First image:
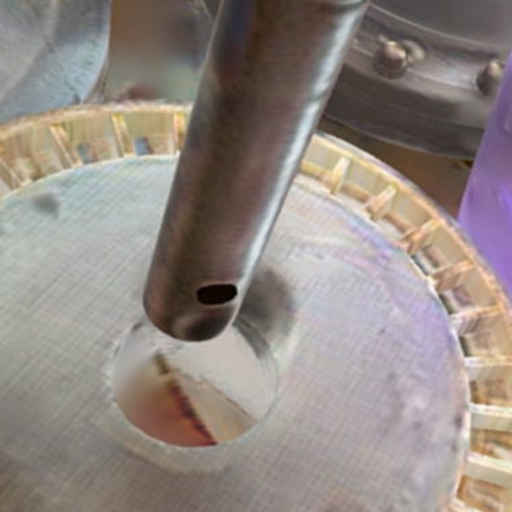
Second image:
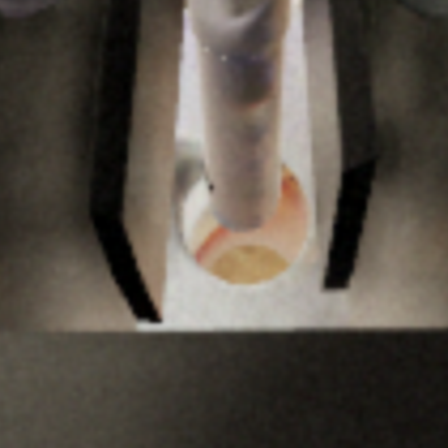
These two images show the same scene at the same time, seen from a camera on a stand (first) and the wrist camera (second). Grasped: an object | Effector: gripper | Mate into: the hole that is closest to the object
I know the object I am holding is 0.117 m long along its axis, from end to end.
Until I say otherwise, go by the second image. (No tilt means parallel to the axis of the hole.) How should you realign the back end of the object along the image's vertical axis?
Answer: Tilt it down
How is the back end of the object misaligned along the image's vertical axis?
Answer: Tilted up
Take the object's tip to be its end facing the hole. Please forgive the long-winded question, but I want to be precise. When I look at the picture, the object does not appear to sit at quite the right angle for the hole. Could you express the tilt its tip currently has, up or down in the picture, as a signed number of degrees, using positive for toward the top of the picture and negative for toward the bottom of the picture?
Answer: -7°
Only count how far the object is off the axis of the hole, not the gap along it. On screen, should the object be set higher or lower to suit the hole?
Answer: higher
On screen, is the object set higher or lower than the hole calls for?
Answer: lower
